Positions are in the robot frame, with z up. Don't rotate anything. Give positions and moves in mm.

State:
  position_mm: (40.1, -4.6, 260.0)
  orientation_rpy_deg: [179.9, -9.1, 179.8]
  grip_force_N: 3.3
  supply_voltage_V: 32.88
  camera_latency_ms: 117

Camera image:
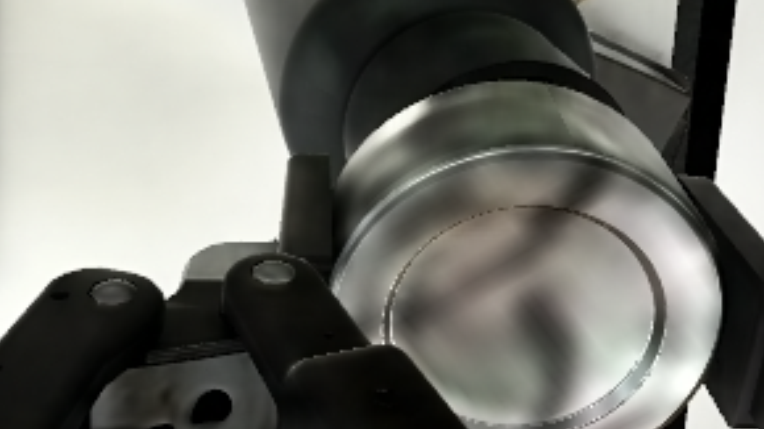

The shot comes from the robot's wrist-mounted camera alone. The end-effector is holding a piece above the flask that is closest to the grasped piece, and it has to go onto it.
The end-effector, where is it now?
(40.1, -4.6, 260.0)
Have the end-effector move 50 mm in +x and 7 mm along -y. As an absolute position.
(90.1, -11.6, 260.0)
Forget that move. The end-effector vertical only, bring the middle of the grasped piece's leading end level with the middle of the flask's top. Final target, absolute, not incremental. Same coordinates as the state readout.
(40.1, -4.6, 242.6)
